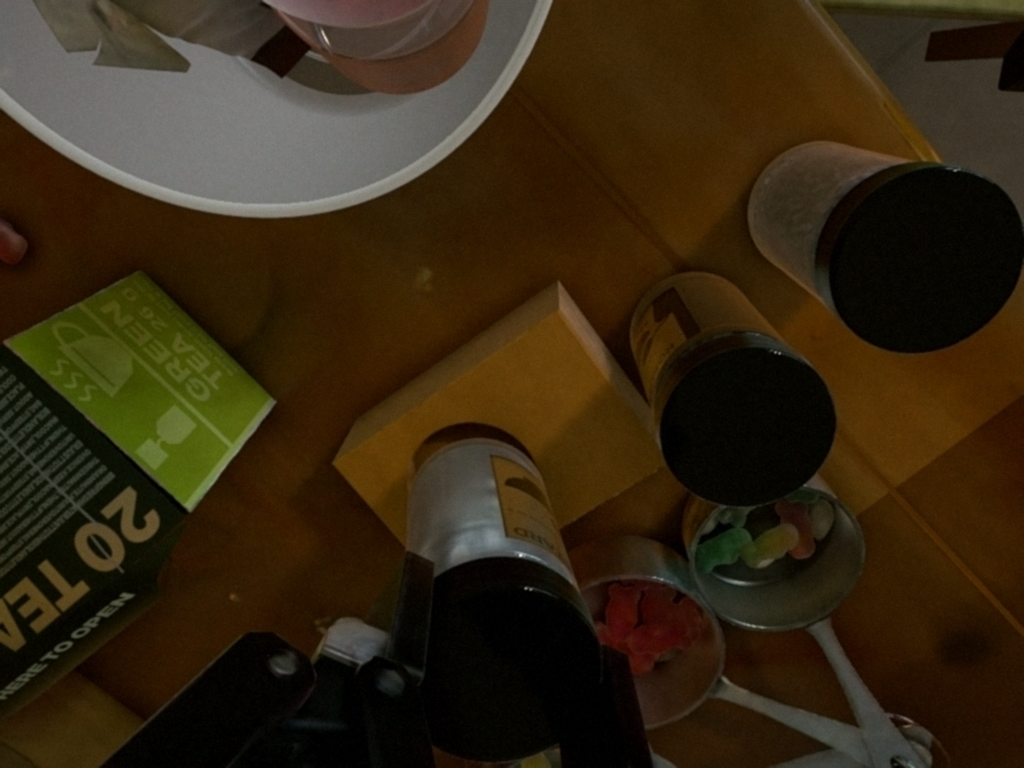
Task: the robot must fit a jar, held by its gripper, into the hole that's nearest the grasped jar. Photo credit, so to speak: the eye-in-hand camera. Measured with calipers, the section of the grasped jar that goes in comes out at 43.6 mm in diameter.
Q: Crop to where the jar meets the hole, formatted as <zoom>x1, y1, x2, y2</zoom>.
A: <zoom>220, 268, 720, 768</zoom>
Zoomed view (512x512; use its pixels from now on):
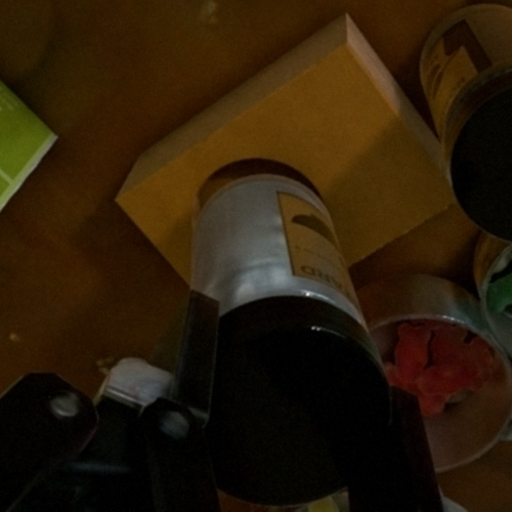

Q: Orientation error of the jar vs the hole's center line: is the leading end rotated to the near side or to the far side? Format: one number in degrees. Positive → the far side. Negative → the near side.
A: 5.3

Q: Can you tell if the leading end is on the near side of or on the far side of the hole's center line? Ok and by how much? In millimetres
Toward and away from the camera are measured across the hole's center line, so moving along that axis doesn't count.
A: Near side, 2.6 mm

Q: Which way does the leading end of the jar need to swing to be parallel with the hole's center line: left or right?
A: Right

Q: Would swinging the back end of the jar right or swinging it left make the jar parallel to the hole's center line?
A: Left

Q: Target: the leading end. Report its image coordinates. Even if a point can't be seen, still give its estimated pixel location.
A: (263, 237)

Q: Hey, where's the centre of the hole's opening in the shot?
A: (258, 220)

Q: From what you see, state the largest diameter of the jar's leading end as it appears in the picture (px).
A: 139 px

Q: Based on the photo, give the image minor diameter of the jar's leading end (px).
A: 126 px

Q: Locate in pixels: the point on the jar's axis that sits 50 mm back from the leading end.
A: (274, 321)

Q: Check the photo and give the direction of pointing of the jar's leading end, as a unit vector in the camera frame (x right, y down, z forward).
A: [-0.10, -0.29, 0.95]

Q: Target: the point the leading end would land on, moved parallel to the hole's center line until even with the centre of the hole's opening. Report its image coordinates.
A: (267, 214)

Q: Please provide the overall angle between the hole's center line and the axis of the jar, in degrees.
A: 8.9°
